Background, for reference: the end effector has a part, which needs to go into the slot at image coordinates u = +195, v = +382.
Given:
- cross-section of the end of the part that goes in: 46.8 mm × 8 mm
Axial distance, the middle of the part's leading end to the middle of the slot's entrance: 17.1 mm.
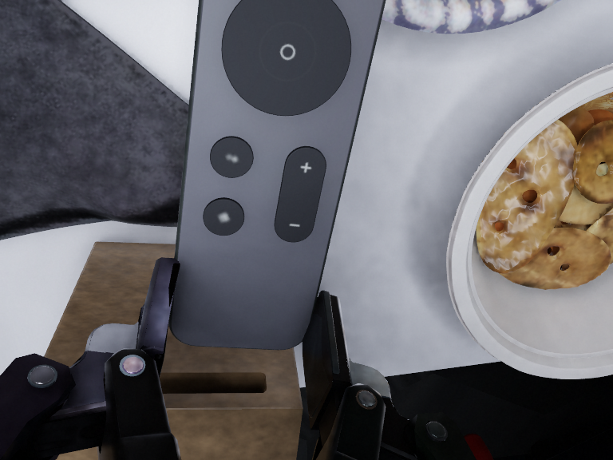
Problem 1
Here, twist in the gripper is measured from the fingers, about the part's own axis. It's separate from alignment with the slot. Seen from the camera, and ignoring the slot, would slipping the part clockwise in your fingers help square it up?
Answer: Yes
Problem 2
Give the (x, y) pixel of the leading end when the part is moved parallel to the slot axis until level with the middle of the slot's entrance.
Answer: [233, 381]
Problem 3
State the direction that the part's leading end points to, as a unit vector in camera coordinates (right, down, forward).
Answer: [-0.18, 0.88, 0.44]
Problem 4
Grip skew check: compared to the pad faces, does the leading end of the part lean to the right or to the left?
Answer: Right
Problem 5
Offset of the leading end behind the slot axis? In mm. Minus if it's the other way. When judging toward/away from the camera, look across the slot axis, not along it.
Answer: 0
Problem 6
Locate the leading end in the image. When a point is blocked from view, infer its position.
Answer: [236, 343]
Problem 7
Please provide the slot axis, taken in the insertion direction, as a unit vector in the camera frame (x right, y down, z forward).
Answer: [-0.10, 0.89, 0.45]
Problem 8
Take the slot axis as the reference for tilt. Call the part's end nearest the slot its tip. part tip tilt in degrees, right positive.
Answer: -4.8
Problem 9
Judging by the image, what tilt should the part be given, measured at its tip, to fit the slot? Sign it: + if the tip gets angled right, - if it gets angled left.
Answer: 4.8°
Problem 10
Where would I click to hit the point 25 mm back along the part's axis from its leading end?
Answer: [246, 281]
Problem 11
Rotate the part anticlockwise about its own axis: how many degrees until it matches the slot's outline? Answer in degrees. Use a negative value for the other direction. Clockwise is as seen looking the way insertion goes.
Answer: -1.4
